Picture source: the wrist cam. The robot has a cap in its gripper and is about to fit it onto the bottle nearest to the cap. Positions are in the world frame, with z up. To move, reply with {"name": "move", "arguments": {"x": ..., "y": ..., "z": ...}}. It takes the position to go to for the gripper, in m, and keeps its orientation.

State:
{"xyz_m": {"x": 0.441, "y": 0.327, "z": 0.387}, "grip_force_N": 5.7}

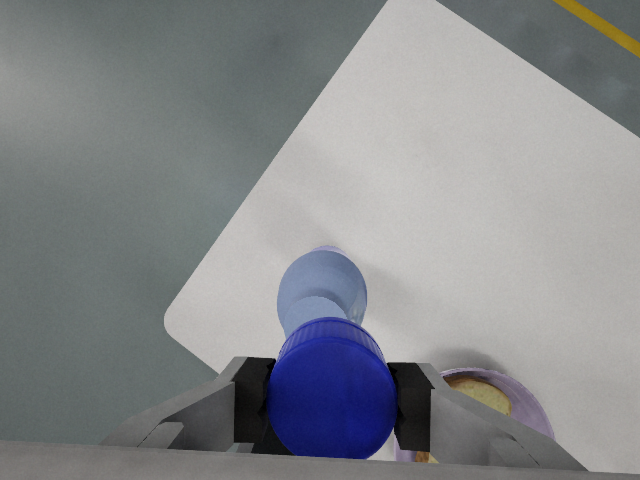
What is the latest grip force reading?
5.7 N
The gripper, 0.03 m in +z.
{"name": "move", "arguments": {"x": 0.441, "y": 0.327, "z": 0.417}}
